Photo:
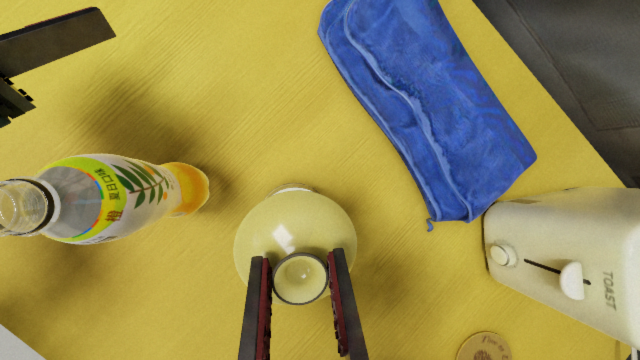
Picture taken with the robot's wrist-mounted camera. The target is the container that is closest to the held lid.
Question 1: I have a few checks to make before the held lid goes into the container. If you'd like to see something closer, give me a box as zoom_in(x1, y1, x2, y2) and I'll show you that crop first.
zoom_in(140, 130, 370, 360)
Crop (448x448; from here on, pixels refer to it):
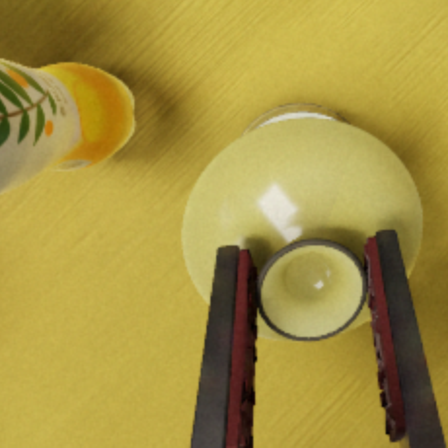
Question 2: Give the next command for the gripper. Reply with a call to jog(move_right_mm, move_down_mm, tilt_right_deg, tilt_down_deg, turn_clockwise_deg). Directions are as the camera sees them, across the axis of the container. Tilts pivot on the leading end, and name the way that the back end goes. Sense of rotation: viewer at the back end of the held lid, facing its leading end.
jog(-0.9, 13.3, -2, -9, 0)
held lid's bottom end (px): (306, 232)
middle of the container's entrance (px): (302, 185)
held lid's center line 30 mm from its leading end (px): (312, 289)
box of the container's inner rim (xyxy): [229, 114, 372, 256]
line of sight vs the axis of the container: 12°
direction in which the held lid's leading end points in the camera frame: [-0.14, -0.17, 0.97]
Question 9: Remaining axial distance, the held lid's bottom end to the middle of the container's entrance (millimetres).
Unclear from nearly end-on: probably 114 to 142 mm. A look from the side would settle it.
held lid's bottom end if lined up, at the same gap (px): (304, 274)
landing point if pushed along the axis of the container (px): (303, 163)
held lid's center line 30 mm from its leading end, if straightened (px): (308, 271)
